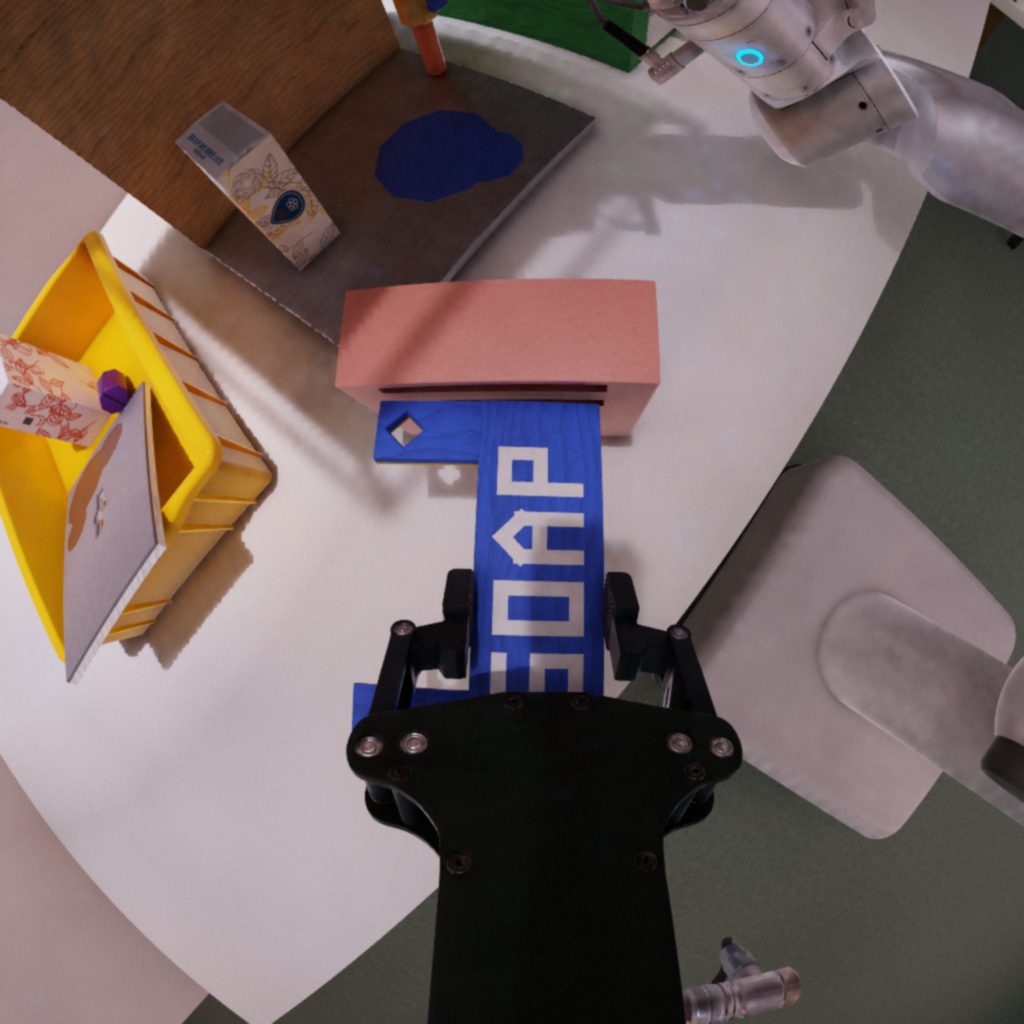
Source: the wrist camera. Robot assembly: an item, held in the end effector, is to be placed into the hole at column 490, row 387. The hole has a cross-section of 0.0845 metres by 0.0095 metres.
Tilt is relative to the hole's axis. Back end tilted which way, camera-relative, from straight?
Toward the camera.

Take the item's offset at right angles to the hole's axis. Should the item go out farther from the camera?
No

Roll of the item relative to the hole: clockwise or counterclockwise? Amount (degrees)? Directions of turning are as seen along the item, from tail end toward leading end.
6 degrees clockwise

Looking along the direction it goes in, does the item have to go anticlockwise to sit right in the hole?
Yes

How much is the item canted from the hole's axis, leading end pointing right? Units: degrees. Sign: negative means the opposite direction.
1

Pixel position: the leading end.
(489, 404)

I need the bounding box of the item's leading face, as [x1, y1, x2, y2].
[381, 399, 598, 412]

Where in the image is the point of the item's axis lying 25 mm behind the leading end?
(485, 466)

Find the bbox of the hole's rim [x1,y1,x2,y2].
[377, 384, 608, 393]

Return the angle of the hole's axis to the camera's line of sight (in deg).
74

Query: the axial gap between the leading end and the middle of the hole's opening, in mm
3.8

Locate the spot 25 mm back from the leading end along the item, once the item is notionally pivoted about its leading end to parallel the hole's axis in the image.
(486, 470)

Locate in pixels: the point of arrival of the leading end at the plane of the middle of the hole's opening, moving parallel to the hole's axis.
(489, 395)
